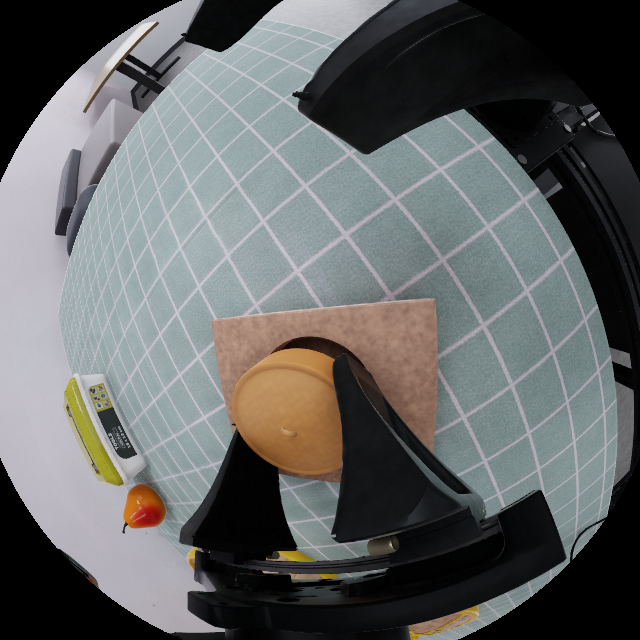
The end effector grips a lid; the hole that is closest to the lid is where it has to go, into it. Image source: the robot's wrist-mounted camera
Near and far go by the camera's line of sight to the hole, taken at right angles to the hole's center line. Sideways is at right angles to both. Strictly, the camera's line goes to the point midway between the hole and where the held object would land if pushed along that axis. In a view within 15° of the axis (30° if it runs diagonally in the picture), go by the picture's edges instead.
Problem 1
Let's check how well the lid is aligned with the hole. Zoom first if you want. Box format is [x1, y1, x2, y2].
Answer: [210, 230, 450, 470]
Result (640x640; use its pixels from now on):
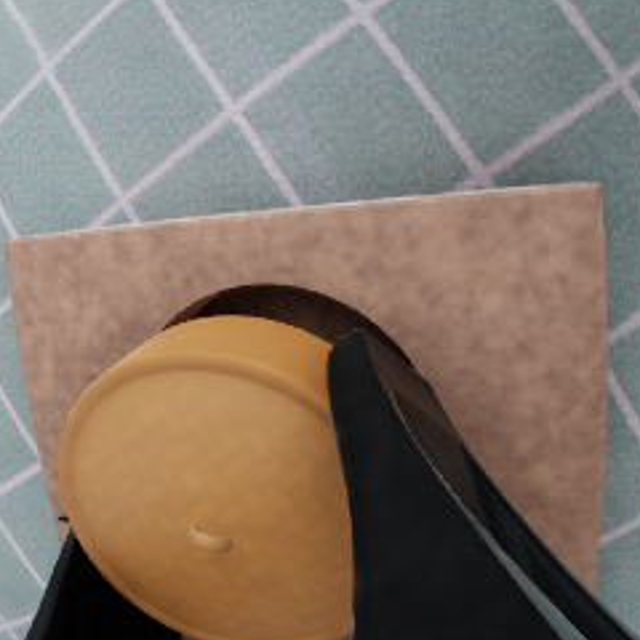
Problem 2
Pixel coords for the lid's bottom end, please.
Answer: (250, 472)
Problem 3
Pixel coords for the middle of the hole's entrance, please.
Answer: (275, 445)
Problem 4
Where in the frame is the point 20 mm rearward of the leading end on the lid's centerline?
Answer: (213, 533)
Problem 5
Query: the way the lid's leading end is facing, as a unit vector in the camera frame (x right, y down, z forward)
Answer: [0.24, -0.19, 0.95]
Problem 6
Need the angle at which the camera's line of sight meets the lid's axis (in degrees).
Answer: 36°
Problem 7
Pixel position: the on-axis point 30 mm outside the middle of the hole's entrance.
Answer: (209, 519)
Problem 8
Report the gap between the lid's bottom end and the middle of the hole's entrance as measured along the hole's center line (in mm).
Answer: 6.3 mm
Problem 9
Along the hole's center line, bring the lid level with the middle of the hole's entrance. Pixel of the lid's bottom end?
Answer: (261, 458)
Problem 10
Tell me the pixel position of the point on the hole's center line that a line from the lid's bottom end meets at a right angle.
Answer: (263, 458)
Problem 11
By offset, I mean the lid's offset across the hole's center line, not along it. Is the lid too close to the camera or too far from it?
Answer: Too far
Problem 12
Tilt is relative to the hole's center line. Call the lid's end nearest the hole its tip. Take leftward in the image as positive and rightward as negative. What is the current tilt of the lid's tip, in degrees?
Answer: 6°
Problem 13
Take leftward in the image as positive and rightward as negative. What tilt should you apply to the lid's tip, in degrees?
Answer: -6°
